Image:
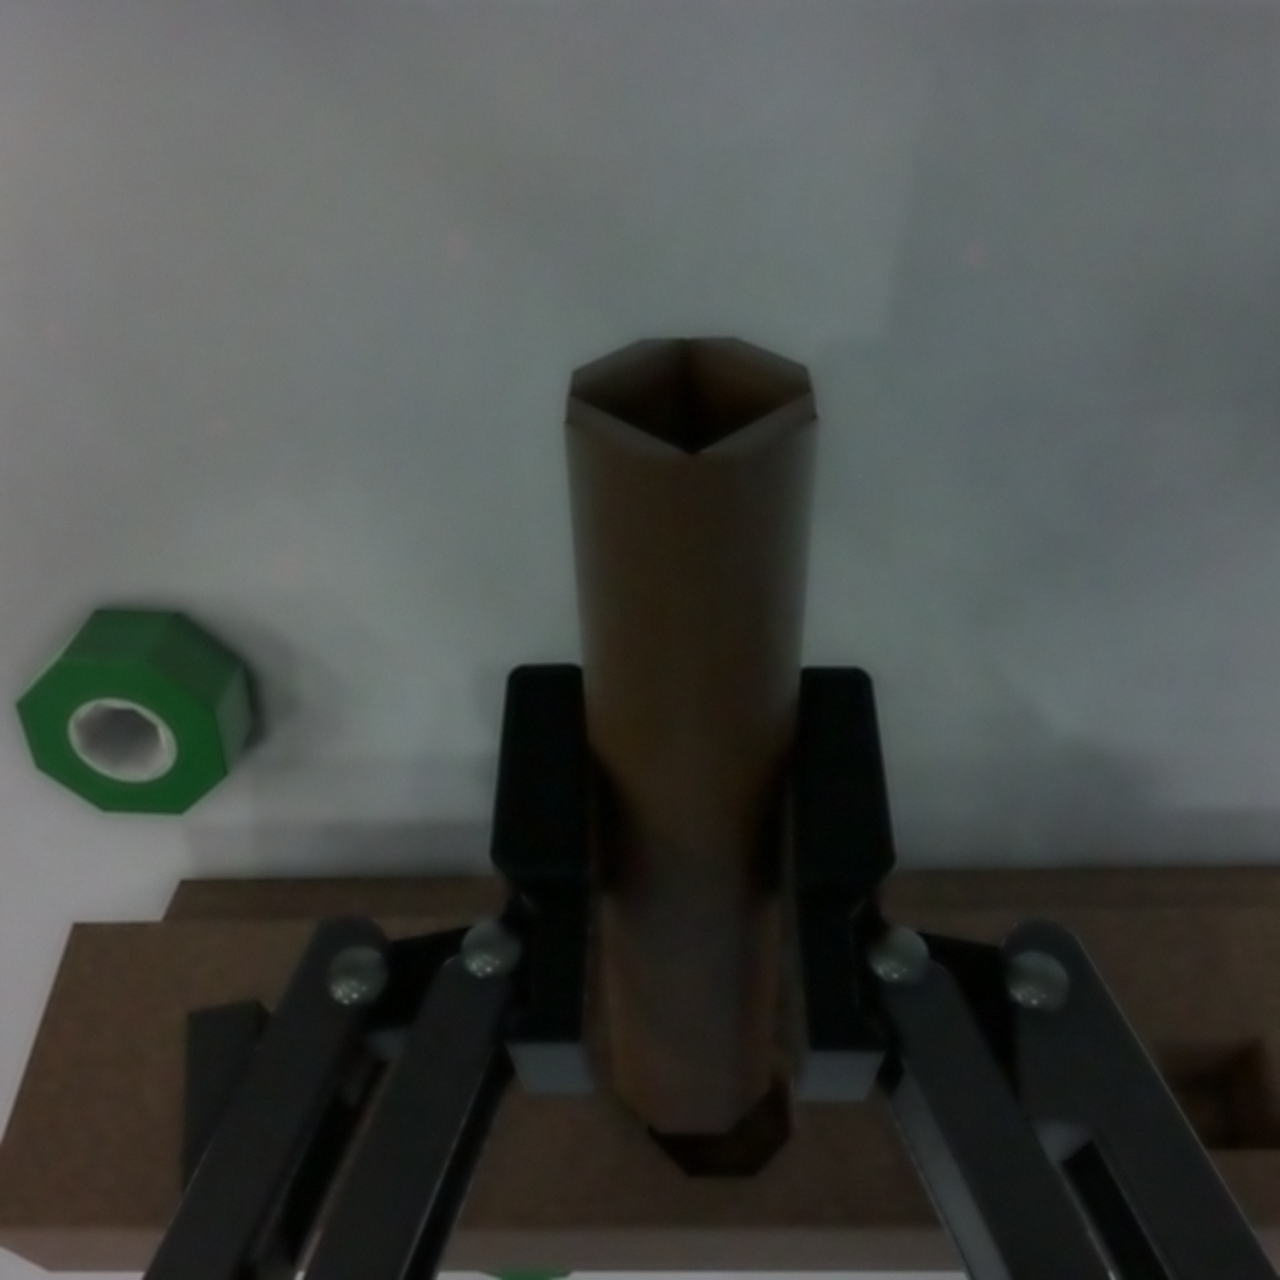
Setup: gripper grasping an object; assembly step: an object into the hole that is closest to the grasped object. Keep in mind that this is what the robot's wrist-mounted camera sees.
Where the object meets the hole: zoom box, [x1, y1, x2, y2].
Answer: [340, 670, 940, 1270]
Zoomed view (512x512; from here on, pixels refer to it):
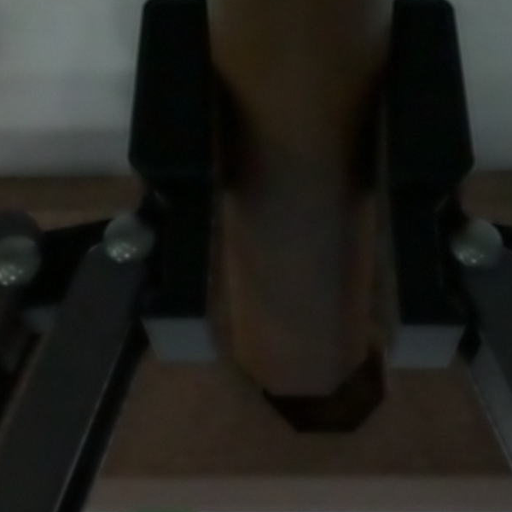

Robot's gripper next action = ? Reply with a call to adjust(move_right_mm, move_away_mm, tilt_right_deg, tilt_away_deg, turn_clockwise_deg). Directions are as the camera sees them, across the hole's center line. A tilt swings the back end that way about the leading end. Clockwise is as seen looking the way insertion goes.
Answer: adjust(3.2, -1.8, 0, -12, 0)
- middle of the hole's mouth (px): (323, 363)
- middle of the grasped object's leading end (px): (299, 335)
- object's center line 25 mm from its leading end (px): (299, 217)
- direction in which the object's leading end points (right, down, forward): [0.03, 0.77, 0.64]
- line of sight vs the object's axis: 31°
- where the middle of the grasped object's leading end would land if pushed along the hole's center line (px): (300, 349)
